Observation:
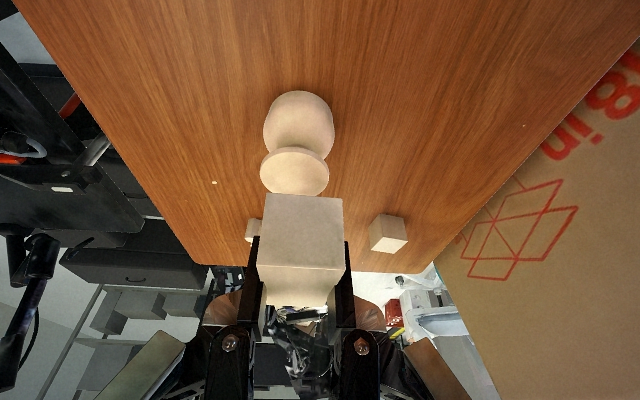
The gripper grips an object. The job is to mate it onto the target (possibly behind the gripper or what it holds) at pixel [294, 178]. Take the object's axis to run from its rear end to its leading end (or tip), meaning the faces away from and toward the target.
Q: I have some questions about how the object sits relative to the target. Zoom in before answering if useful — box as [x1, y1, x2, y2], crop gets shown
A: [160, 80, 420, 340]
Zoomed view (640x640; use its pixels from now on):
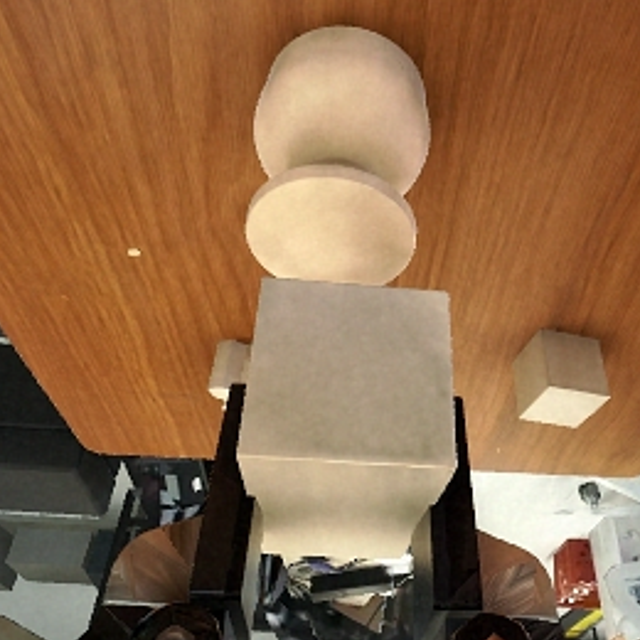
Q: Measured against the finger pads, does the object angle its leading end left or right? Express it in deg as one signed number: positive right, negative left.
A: 0
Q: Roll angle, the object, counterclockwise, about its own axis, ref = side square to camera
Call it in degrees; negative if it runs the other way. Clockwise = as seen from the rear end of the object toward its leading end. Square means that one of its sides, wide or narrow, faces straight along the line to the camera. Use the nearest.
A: -1
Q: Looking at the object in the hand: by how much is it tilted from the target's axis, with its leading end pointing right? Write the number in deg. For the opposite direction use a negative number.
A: -1
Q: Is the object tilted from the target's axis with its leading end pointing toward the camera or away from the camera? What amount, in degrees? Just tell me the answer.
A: Toward, 5°
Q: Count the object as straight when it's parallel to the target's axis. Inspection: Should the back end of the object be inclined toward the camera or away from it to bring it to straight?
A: The back end should be inclined 5° toward the camera.
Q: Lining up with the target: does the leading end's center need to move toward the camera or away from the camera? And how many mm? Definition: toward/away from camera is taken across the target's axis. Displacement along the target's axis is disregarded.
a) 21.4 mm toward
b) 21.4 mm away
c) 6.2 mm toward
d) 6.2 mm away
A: d
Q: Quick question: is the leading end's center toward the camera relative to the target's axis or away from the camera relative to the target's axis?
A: Toward
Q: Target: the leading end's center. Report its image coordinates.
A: (346, 369)
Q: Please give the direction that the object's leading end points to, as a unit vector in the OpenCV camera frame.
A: [0.02, -0.84, 0.55]
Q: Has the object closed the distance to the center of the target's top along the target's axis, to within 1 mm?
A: No
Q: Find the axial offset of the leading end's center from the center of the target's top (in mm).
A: 38.7 mm
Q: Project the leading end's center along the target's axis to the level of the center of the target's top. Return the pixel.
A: (357, 226)
